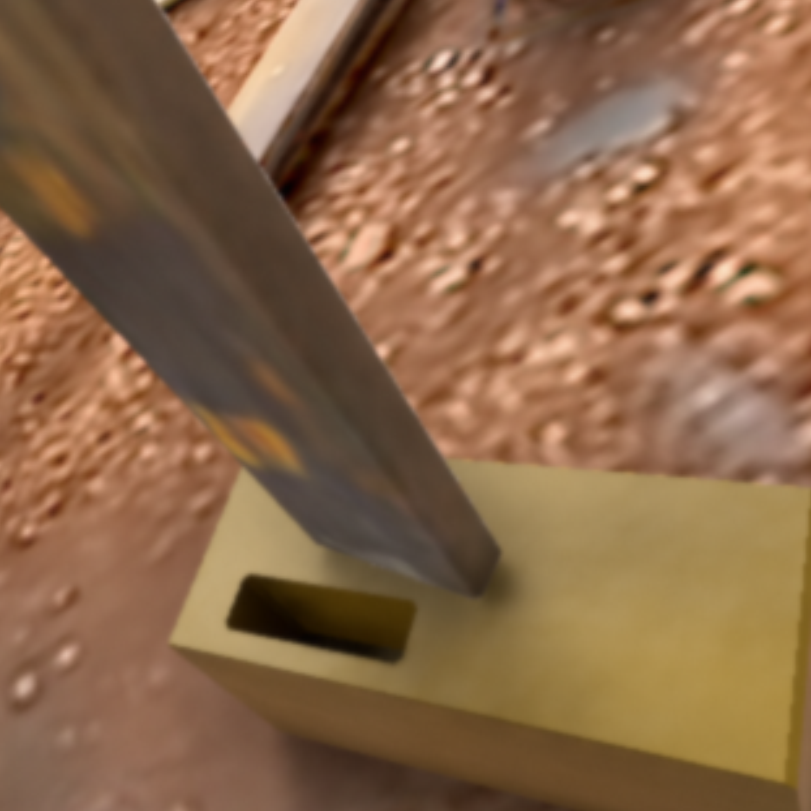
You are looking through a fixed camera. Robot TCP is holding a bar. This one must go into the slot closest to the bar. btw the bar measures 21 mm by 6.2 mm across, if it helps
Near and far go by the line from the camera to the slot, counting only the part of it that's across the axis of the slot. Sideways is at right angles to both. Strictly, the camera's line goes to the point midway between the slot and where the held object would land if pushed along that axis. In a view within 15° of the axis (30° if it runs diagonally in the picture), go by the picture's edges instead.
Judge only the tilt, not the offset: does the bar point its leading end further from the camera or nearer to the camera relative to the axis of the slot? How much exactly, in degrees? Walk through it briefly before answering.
If it were straight, the bar would be seen about 34° from end-on
It's seen about 33° from end-on
Its rear end leans 34 - 33 = 1° nearer to the camera, so its leading end points further from the camera
So: 1° further
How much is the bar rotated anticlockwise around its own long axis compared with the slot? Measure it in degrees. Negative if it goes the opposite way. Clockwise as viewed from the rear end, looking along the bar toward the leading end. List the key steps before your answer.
Across its leading end, its midline runs from (390, 570) to (415, 519)
Matched to the slot, that would run from (395, 571) to (410, 518)
So it's rolled about 10° clockwise
So: -10
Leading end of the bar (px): (403, 544)
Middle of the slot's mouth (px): (317, 615)
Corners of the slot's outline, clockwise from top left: (244, 572), (419, 601), (400, 665), (222, 628)
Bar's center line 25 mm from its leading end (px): (304, 419)
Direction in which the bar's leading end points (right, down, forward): [0.43, 0.54, 0.72]
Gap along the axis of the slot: 1.1 mm
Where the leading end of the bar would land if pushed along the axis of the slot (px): (406, 549)
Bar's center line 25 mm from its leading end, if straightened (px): (308, 411)
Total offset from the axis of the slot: 11.8 mm
